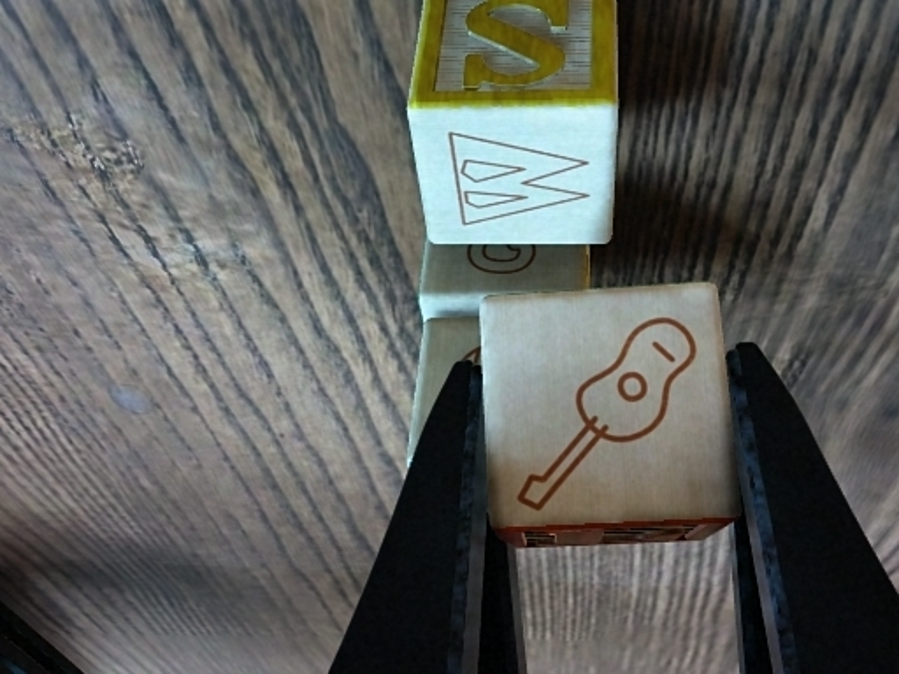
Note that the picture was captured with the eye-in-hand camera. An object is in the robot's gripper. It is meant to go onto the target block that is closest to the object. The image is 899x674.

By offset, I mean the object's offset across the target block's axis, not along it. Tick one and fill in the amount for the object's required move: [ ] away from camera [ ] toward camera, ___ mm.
Toward camera, 3 mm

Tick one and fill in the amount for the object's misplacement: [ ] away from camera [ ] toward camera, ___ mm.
Away from camera, 3 mm

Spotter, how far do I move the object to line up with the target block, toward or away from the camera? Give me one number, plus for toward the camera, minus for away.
+3 mm

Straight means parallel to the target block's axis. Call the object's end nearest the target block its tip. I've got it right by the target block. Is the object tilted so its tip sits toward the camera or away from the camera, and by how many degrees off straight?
Tip toward the camera, 20°

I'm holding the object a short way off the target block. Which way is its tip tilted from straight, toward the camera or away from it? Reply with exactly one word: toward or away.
toward

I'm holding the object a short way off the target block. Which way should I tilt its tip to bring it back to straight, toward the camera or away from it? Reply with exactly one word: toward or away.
away

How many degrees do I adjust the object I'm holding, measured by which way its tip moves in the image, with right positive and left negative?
5°

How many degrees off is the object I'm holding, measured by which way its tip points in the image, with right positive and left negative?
-5°

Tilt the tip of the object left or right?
Right

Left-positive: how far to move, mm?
12 mm
